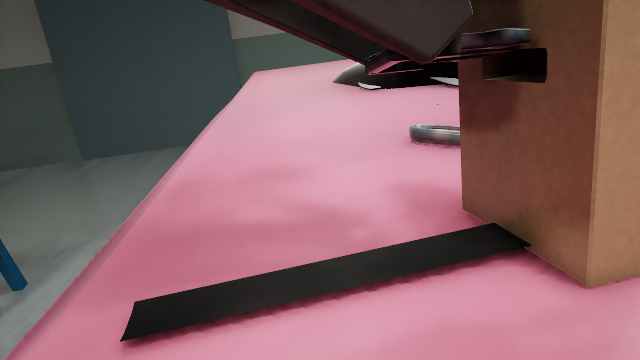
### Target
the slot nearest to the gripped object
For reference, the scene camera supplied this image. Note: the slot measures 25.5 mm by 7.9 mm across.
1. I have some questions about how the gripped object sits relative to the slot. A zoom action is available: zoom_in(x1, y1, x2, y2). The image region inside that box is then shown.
zoom_in(330, 0, 610, 280)
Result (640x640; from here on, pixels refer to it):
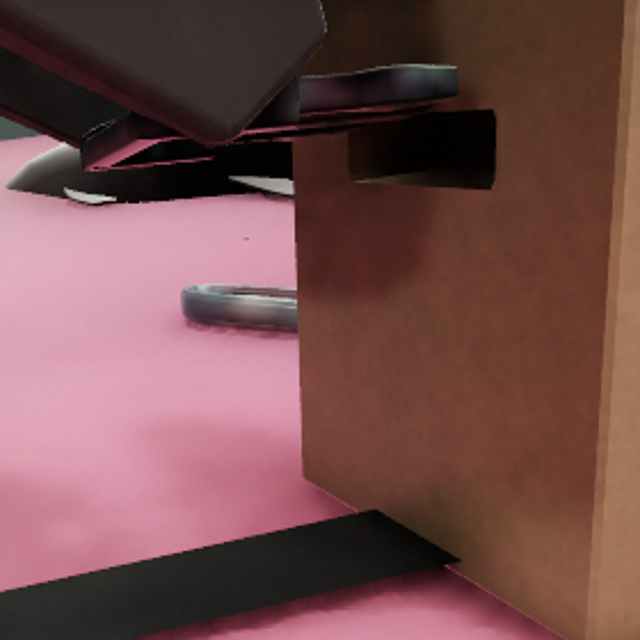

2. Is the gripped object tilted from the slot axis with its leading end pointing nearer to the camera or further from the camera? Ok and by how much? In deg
nearer, 2 degrees

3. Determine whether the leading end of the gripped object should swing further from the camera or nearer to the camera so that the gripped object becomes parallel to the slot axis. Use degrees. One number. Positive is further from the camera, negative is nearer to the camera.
2

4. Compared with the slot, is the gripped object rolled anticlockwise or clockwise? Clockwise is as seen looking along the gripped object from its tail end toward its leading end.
anticlockwise

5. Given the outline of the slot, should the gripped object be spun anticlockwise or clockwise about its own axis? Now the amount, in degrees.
clockwise, 9 degrees

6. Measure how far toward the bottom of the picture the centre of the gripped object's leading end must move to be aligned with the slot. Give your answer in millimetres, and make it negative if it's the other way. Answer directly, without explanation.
5.2

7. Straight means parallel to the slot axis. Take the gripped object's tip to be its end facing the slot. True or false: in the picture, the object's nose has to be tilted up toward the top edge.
True

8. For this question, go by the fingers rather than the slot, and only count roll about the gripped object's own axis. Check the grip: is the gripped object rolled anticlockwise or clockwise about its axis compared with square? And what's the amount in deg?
anticlockwise, 2 degrees

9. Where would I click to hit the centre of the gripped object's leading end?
(424, 98)

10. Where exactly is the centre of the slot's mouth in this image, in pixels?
(413, 149)

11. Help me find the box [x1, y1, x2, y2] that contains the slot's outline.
[347, 108, 496, 190]

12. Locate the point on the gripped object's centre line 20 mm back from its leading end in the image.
(249, 114)

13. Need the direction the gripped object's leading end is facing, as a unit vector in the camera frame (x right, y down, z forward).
[0.98, -0.13, 0.14]

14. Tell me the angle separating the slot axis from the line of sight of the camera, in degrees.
55 degrees

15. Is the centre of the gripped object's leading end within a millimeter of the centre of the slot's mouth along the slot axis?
yes

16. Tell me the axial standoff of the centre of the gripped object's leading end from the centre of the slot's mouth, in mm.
0.2 mm

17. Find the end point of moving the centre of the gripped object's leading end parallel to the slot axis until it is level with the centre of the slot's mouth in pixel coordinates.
(425, 98)

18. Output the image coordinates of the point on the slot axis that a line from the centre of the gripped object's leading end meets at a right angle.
(412, 150)

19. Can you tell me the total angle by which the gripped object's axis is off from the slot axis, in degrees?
3 degrees
